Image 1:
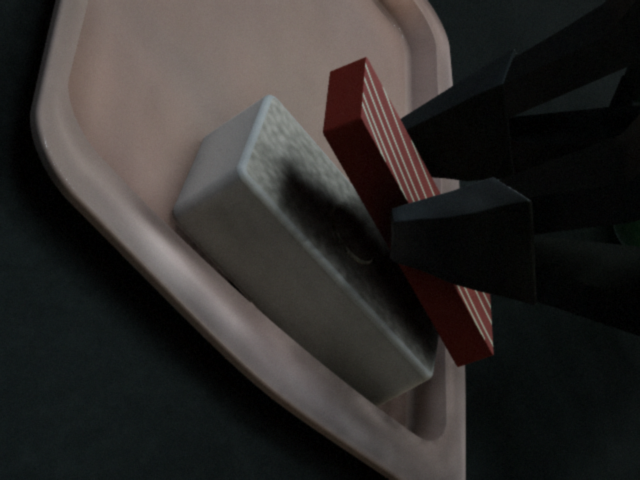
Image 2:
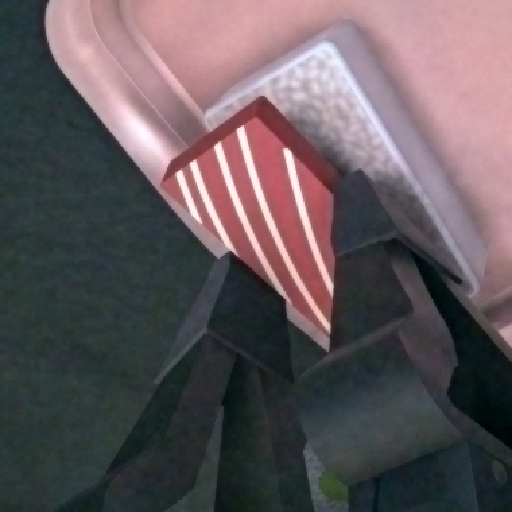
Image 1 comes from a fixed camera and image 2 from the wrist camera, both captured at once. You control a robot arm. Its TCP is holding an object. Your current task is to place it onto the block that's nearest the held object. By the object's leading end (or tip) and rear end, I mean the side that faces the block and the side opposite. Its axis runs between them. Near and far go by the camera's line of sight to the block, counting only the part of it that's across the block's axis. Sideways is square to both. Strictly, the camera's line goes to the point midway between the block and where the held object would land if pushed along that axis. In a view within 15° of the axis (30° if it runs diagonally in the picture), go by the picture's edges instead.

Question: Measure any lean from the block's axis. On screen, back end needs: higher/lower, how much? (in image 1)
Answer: Higher, 10°
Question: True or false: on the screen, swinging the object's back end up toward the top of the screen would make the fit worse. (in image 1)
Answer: False
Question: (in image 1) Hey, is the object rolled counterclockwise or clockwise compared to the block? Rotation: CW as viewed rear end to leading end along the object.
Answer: Counterclockwise
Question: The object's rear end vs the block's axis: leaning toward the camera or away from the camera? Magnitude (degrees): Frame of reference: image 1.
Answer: 9° away
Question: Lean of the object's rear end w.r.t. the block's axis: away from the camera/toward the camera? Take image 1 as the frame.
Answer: Away
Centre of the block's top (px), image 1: [354, 233]
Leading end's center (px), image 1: [394, 221]
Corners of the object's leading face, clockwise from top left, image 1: [328, 68], [456, 296], [457, 368], [322, 133]
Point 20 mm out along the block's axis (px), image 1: [421, 192]
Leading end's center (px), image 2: [326, 238]
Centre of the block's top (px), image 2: [341, 207]
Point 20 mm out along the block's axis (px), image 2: [319, 247]
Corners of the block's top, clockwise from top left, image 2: [198, 118], [325, 41], [481, 294], [355, 344]
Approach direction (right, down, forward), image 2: [0.25, -0.48, 0.84]
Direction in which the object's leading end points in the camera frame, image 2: [0.07, -0.62, 0.78]
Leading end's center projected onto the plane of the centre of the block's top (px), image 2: [338, 217]
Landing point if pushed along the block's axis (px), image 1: [357, 243]
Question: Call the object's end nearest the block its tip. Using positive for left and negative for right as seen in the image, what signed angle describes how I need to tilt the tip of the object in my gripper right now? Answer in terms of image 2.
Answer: -13°
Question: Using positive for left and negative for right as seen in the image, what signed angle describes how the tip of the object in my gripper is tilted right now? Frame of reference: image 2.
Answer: 13°
